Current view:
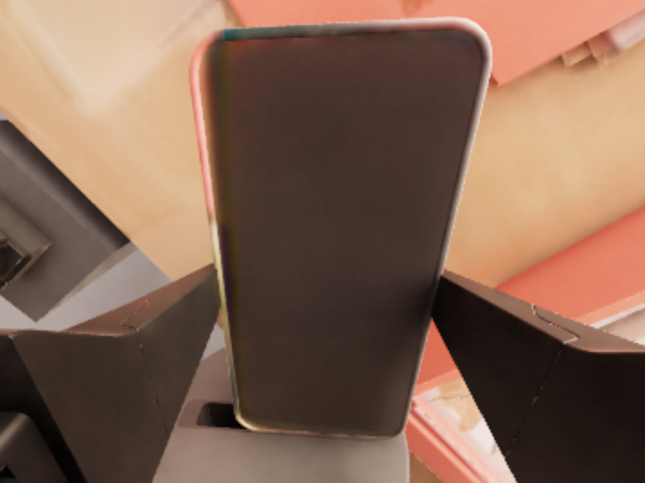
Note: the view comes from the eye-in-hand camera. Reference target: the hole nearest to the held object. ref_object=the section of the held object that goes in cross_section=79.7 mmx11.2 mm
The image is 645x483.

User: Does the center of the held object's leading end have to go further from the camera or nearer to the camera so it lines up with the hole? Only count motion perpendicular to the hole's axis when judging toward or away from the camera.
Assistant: Further
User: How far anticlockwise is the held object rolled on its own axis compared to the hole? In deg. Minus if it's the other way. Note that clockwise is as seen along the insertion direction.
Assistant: +0.5
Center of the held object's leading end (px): (317, 427)
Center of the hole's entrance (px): (276, 418)
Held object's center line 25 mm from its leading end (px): (319, 391)
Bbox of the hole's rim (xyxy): [194, 402, 359, 437]
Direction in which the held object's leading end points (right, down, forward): [0.02, 0.92, 0.40]
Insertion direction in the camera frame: [0.03, 0.91, 0.41]
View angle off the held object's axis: 33.5°
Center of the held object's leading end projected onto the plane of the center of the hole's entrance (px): (317, 427)
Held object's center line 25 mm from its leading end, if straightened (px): (318, 391)
